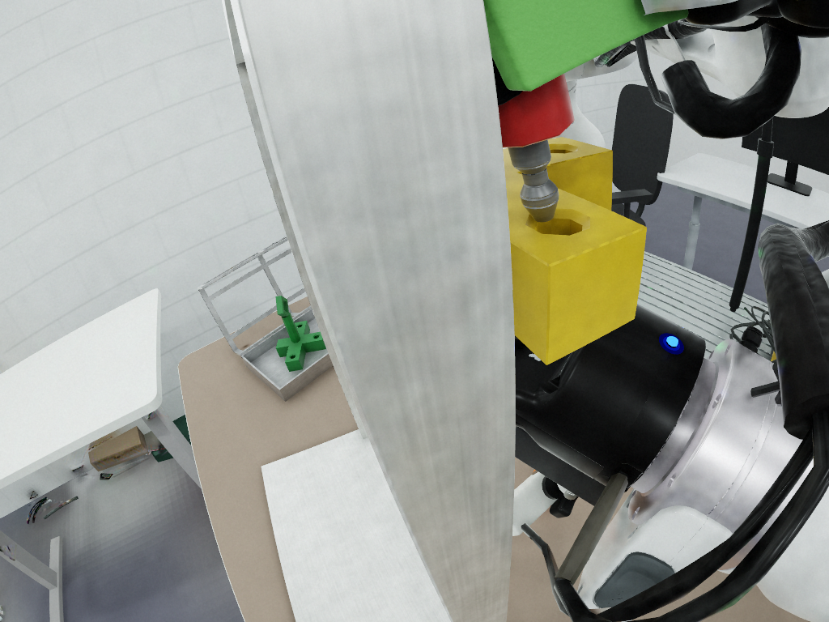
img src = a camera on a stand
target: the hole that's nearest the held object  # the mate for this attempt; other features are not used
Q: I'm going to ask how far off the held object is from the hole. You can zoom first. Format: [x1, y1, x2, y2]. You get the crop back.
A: [440, 50, 640, 250]
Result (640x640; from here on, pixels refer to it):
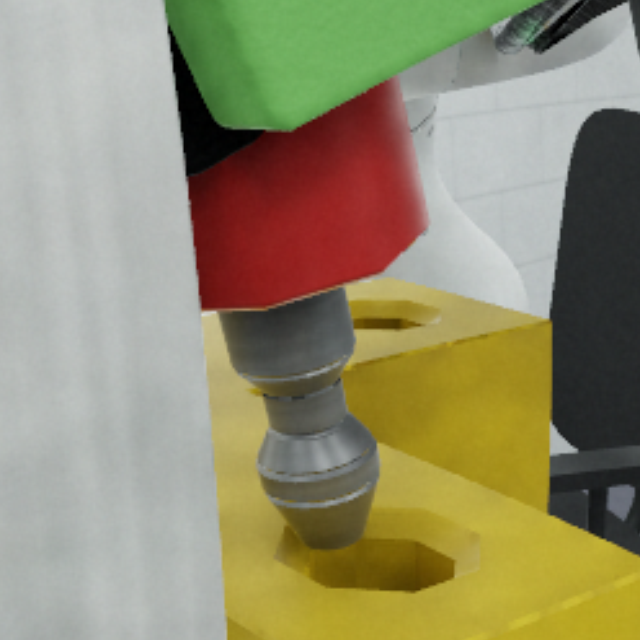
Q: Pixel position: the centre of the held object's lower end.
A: (333, 537)
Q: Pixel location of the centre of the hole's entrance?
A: (379, 546)
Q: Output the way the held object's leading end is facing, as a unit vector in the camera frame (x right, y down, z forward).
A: [0.33, 0.75, 0.58]
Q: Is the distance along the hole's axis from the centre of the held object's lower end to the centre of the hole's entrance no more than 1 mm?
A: Yes
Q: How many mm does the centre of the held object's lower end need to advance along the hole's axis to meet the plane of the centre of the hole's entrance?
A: 0.8 mm
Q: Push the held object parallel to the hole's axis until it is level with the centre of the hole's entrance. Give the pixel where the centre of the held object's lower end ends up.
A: (334, 551)
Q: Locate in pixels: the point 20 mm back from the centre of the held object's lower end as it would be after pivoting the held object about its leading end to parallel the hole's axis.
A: (314, 193)
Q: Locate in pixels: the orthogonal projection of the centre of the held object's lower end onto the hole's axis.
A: (379, 533)
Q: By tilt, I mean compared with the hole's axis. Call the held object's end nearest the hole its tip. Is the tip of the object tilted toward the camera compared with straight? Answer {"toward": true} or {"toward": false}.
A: {"toward": false}
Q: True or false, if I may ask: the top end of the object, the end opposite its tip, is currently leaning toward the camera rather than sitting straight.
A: True
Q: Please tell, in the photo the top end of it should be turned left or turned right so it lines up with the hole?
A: right
